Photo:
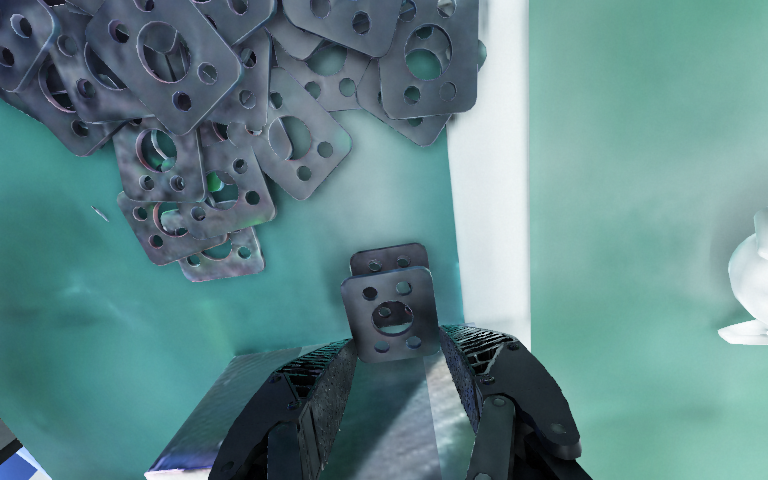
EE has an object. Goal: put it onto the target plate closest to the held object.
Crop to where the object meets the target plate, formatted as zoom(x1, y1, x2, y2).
zoom(290, 210, 460, 380)
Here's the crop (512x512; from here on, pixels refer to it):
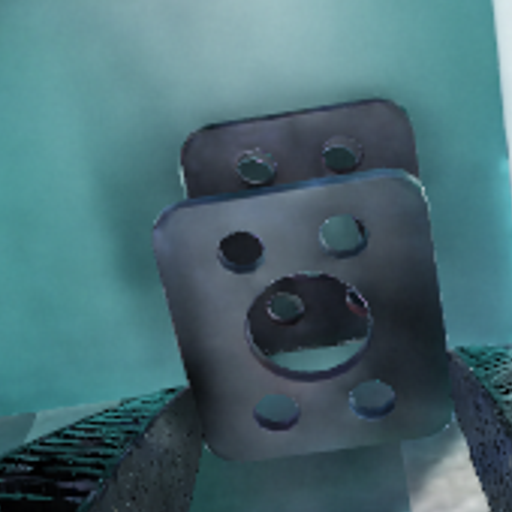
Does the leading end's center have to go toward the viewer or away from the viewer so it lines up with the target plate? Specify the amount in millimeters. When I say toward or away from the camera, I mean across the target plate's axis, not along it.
Toward, 3.1 mm
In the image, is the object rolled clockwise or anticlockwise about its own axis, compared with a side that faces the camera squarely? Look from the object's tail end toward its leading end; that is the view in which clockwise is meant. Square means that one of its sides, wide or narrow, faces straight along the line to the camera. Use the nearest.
Anticlockwise
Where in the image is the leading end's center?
(308, 320)
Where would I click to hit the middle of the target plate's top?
(312, 235)
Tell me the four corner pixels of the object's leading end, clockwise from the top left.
(145, 206), (421, 162), (458, 424), (210, 458)
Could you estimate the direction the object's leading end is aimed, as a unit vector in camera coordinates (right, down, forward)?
[0.02, -0.31, 0.95]
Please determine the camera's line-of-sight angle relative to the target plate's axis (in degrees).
29°
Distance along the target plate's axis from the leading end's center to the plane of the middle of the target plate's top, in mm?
27.9 mm
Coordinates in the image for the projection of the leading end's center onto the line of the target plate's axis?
(314, 306)
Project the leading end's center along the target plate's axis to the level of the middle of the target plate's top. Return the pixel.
(307, 248)
